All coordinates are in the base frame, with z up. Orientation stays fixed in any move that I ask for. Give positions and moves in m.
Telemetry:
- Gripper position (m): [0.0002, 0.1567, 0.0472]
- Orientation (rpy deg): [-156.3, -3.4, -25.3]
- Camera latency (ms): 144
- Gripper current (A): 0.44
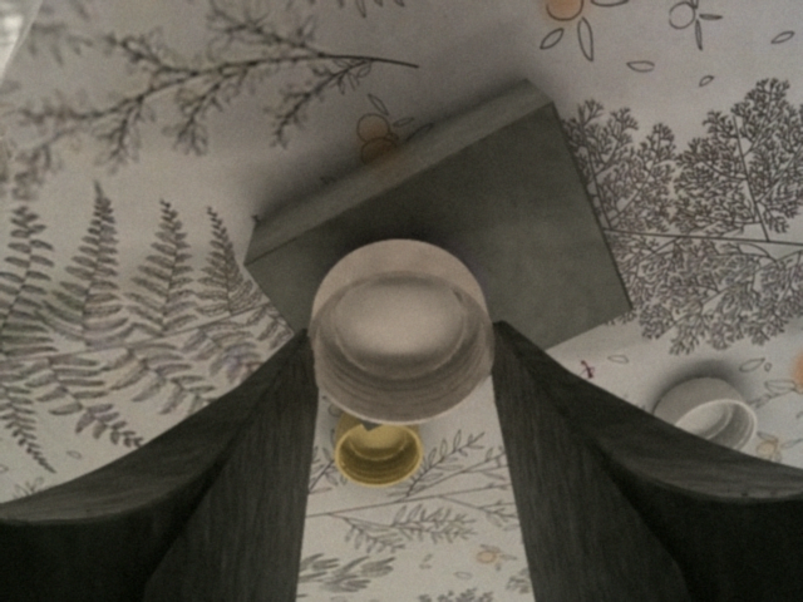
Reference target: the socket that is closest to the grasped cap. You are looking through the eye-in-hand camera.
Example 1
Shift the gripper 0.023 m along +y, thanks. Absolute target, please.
[0.0002, 0.1797, 0.0472]

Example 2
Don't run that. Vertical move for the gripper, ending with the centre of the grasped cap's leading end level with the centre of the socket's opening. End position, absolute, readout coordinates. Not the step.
[0.0002, 0.1567, 0.0262]
